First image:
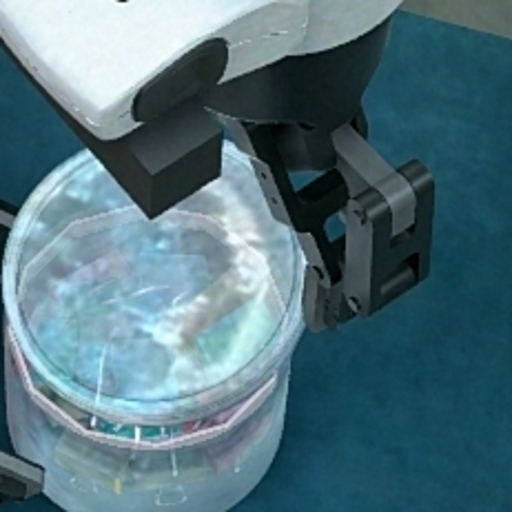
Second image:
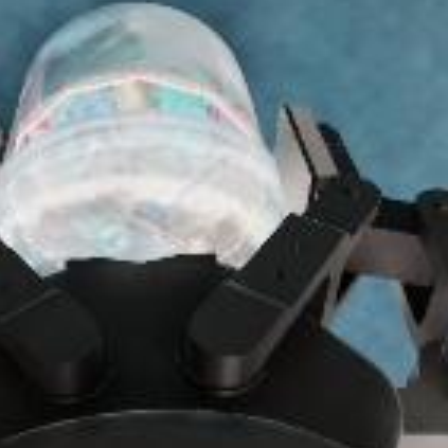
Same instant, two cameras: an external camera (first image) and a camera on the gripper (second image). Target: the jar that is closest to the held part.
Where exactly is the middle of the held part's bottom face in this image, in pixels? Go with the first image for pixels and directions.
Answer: (160, 282)
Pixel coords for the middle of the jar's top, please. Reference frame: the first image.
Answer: (148, 322)
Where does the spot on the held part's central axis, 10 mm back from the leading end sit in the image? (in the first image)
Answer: (156, 271)
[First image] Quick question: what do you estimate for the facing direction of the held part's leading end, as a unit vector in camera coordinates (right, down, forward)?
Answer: [0.13, 0.39, 0.91]
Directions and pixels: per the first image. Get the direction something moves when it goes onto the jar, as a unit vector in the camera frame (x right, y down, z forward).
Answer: [-0.02, 0.51, 0.86]
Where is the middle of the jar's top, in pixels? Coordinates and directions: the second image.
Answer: (136, 196)
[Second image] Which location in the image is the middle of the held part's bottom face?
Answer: (139, 228)
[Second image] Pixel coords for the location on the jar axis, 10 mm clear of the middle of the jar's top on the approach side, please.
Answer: (136, 212)
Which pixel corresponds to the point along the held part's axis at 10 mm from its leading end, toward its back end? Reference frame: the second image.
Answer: (140, 252)
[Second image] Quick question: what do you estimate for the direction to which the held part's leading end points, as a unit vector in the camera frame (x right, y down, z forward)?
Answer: [-0.05, -0.77, 0.63]
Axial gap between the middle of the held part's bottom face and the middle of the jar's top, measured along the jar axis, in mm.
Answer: 23.6 mm
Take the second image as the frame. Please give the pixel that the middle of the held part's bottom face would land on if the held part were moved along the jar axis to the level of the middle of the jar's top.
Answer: (138, 187)
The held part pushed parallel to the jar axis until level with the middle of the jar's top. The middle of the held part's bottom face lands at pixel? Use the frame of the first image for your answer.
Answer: (158, 318)
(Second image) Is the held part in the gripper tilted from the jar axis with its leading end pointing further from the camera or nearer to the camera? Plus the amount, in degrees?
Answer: 11.7° nearer
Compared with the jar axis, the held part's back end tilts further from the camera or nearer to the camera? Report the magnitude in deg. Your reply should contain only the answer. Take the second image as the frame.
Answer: 11.7° further
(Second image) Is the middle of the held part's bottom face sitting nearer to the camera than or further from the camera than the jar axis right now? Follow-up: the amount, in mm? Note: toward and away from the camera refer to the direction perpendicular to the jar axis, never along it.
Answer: 3.7 mm nearer
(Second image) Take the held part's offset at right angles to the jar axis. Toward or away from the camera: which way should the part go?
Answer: Away from the camera
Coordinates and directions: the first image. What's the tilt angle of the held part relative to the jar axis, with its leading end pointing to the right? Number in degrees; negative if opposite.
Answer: 8.4
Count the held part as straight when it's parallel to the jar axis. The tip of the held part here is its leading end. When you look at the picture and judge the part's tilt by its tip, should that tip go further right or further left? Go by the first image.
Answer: The tip should go further left.
